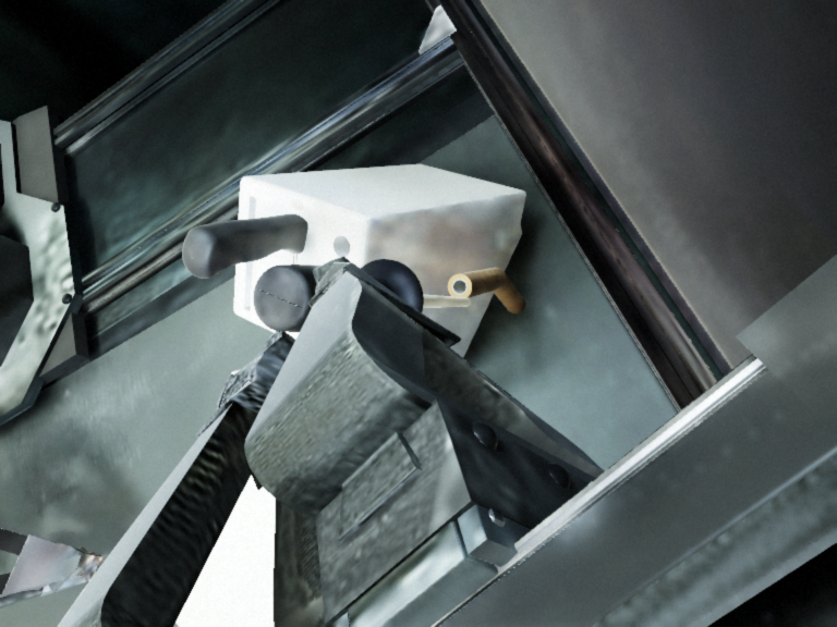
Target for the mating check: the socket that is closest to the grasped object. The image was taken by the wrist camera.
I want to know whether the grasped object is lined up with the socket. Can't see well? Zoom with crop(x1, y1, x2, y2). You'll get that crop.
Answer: crop(410, 240, 520, 350)
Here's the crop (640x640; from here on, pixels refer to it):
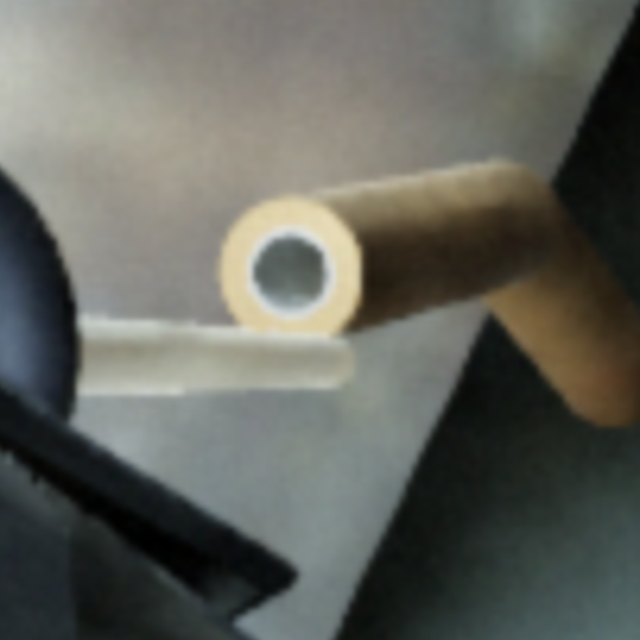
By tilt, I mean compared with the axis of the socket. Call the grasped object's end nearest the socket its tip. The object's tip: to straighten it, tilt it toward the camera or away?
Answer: Toward, by 2°.
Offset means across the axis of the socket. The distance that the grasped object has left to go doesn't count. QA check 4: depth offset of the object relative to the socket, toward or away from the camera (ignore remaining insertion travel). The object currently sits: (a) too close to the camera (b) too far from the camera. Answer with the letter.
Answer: a
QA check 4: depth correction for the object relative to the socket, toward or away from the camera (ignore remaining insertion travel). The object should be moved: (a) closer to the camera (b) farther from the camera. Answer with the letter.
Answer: b
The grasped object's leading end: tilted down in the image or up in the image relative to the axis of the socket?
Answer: Down
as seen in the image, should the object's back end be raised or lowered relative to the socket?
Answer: it should be lowered.
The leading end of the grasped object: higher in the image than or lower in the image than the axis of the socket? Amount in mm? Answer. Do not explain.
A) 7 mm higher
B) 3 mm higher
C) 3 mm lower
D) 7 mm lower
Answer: D
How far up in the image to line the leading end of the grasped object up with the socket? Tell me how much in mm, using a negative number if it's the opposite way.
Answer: 7
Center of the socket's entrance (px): (290, 273)
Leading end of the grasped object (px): (335, 361)
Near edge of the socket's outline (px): (326, 263)
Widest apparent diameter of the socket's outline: 79 px
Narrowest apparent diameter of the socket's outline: 74 px
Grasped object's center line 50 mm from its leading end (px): (71, 355)
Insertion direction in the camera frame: [0.39, -0.12, 0.91]
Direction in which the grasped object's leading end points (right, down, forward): [0.38, -0.01, 0.93]
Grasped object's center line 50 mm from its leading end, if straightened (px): (59, 447)
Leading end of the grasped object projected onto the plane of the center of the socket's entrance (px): (347, 357)
